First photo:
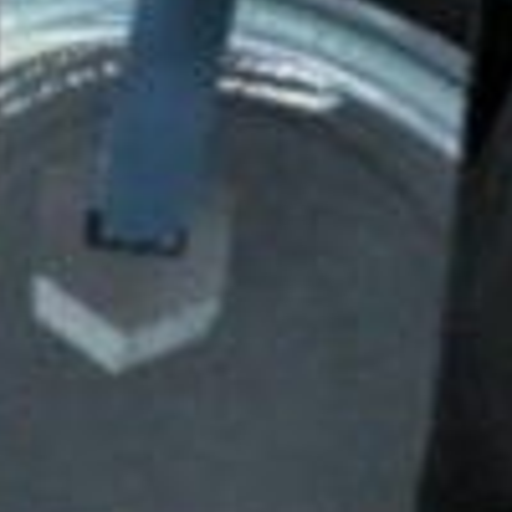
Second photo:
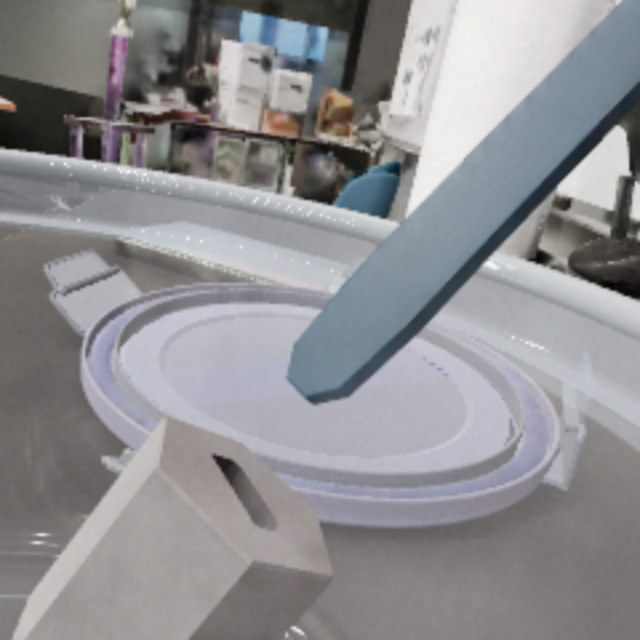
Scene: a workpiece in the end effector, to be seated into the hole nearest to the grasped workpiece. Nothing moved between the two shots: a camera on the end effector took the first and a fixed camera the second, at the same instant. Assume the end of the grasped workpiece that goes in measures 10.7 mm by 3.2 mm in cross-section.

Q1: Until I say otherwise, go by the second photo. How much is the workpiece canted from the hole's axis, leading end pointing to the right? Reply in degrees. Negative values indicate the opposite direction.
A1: -6
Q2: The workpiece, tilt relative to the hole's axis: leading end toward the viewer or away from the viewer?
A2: toward
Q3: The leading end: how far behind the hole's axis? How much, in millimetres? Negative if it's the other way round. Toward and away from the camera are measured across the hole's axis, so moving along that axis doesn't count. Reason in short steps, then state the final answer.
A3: The second photo: leading end at [299, 392], hole at [246, 491]
The first photo: leading end at [139, 236], hole at [136, 230]
Let g be the gap along the axis, d the offset away from the second photo's camera, and s the offset to the right in the second photo
s ≈ -2.4 mm
In the second photo it looks 12.1 mm out along the axis: 0.93 g + 0.37 d + 0.01 s = 12.1
In the first photo it looks 0.6 mm across the axis (right is positive): -0.75 d + 0.66 s = 0.6
Solving: g = 14.2 mm, d = -2.9 mm
Answer: -2.9
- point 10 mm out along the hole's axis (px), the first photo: [140, 213]
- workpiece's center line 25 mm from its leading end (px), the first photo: [152, 151]
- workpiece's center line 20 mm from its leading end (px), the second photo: [427, 261]
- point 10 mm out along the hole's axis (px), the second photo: [296, 428]
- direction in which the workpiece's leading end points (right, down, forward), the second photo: [-0.69, 0.72, 0.09]
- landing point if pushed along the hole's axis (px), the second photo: [224, 485]
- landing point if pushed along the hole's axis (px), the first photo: [133, 259]
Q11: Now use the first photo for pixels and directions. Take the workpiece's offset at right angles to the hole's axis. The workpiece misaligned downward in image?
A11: Yes
